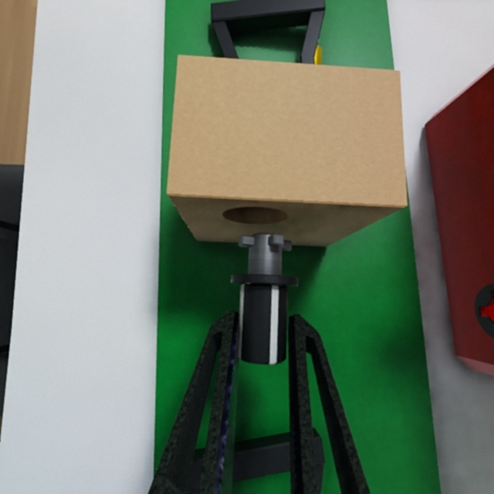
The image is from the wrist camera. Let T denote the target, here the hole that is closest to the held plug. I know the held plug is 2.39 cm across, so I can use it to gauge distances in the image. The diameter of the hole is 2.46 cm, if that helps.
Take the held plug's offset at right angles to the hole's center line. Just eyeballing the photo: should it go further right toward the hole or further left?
It should go further left.

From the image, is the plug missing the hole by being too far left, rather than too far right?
No

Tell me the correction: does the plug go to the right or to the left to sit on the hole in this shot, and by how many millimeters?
To the left, 4.2 millimeters
